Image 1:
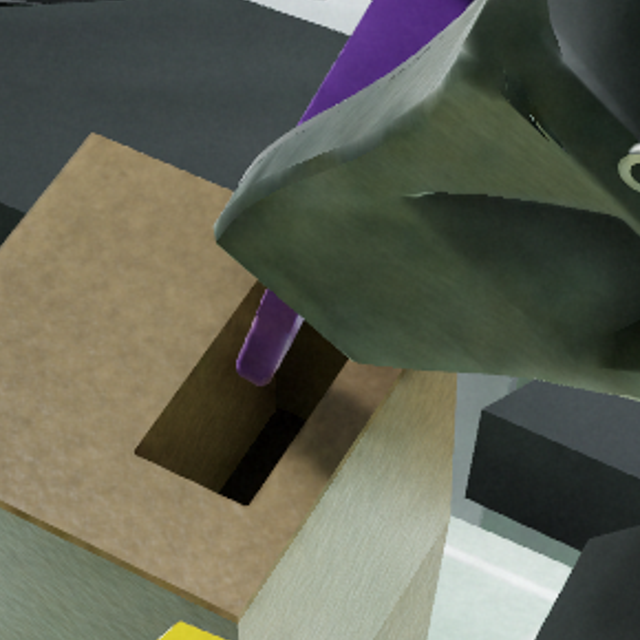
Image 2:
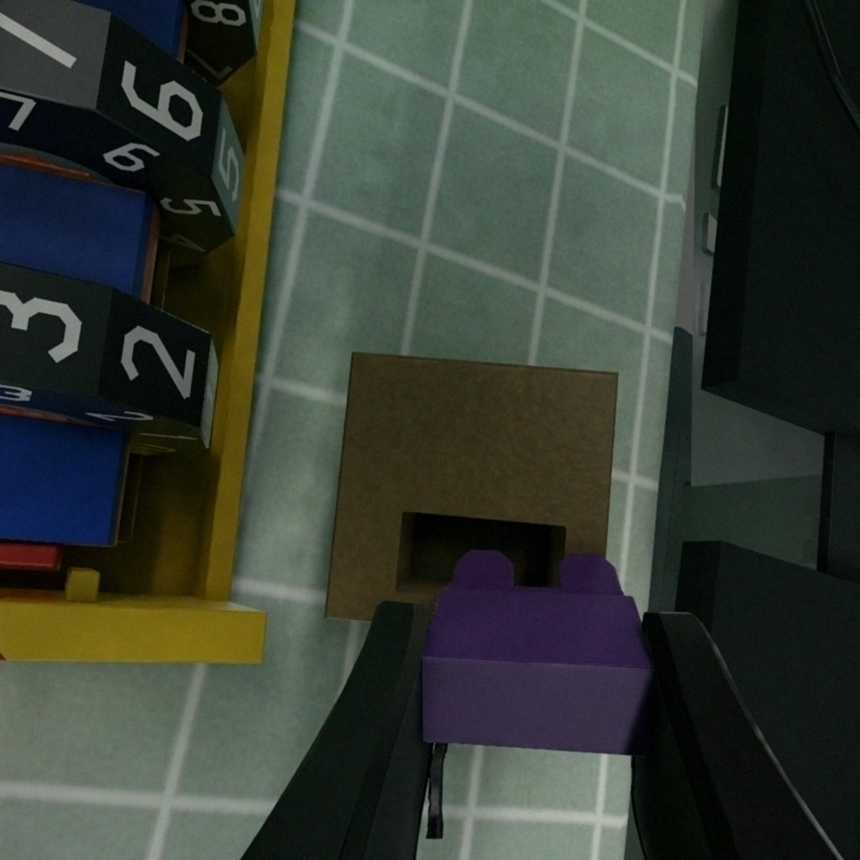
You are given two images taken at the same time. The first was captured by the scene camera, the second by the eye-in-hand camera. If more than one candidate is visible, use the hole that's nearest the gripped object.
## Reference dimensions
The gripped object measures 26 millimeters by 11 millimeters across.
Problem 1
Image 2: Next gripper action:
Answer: Tilt the gripped object's rear end 4° right and 16° up in the image, pivoting on its leading end. Turn it 4° clockwise, as seen from its rear end. Move the gripped object 9.3 mm left. Then push it straight in.
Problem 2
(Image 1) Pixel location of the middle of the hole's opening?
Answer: (259, 380)
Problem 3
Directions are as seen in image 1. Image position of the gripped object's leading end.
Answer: (295, 299)
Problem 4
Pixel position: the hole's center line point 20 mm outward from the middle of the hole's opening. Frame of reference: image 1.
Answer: (251, 265)
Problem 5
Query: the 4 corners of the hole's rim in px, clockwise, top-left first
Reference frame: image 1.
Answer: (269, 262), (381, 310), (247, 507), (132, 453)
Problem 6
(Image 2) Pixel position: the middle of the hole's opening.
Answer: (480, 558)
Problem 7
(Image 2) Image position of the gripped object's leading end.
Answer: (534, 561)
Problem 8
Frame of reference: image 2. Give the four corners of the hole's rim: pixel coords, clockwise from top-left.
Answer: (402, 511), (566, 526), (560, 607), (394, 591)
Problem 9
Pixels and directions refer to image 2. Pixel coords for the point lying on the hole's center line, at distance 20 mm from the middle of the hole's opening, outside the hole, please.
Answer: (480, 566)
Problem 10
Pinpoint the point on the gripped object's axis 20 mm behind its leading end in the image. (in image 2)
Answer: (534, 608)
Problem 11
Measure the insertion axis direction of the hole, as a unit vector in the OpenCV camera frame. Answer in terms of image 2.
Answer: [0.06, 0.11, 0.99]
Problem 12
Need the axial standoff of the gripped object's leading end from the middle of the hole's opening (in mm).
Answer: 3.3
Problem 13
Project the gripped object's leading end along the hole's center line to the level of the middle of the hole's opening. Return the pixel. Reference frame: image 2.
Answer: (533, 560)
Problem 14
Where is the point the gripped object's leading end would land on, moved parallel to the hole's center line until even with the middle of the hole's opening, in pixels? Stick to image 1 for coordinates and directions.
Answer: (296, 318)
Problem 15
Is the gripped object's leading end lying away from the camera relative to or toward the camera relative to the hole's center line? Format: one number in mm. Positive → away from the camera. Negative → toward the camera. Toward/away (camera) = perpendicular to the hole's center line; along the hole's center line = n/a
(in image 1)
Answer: 8.2
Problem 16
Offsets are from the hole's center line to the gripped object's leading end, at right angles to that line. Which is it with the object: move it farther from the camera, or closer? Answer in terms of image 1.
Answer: Move it closer to the camera, 8.2 mm.
